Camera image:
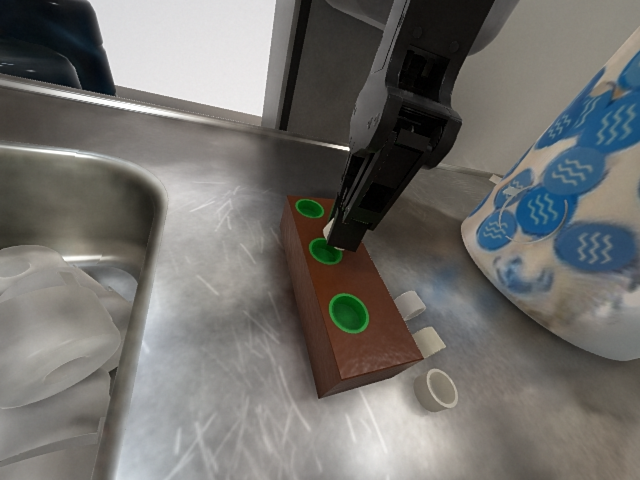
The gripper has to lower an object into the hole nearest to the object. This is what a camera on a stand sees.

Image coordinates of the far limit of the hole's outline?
(330, 241)
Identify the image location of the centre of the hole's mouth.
(325, 250)
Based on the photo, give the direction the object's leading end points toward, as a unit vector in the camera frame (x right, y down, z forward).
[-0.61, 0.65, 0.45]
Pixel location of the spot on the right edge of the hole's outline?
(339, 257)
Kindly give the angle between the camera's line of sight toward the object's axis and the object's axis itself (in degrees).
65.8°
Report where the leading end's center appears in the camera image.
(333, 239)
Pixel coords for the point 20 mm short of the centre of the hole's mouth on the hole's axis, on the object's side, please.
(336, 228)
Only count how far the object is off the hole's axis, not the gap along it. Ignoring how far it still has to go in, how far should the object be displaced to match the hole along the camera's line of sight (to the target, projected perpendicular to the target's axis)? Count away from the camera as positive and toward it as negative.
-2.9 mm
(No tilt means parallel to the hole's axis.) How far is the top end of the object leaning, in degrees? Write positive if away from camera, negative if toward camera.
+14.4°
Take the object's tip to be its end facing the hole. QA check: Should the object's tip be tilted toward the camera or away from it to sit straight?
The tip should be tilted 14.4° away from the camera.
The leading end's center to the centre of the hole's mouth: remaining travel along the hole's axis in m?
0.0088 m
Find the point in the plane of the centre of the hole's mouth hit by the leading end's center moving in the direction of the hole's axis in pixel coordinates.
(329, 248)
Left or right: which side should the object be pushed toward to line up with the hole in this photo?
left
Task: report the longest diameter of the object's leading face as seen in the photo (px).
30 px
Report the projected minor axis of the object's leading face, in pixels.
12 px
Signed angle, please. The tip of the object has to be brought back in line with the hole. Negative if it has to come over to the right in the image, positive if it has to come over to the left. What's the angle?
-17.1°
